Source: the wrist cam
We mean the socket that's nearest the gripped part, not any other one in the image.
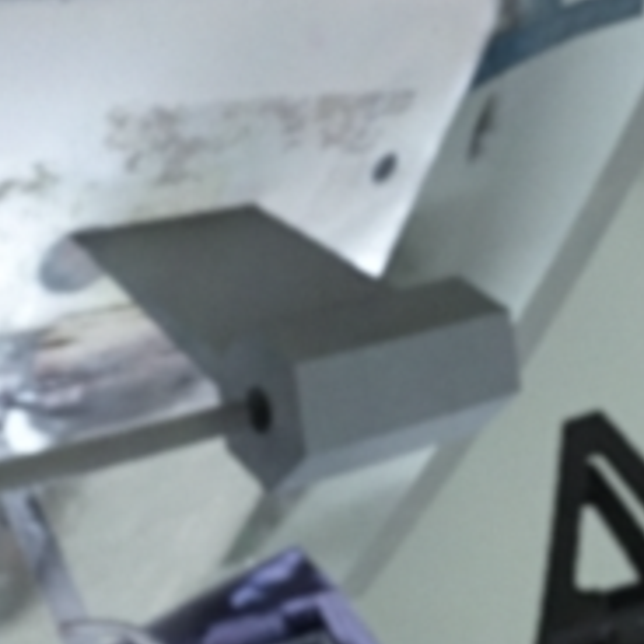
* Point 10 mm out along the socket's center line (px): (200, 425)
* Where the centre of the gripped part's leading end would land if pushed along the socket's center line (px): (250, 412)
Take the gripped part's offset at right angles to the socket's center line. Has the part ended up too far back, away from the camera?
Yes
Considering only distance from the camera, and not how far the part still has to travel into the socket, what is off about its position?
It is too far from the camera
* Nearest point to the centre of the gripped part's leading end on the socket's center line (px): (250, 412)
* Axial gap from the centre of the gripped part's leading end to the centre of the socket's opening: 0.1 cm
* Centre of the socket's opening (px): (258, 410)
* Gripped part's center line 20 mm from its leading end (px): (125, 447)
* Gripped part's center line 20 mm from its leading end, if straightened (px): (121, 443)
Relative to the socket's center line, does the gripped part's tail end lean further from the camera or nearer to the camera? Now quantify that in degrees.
2° nearer
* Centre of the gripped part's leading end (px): (241, 414)
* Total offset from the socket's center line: 0.2 cm
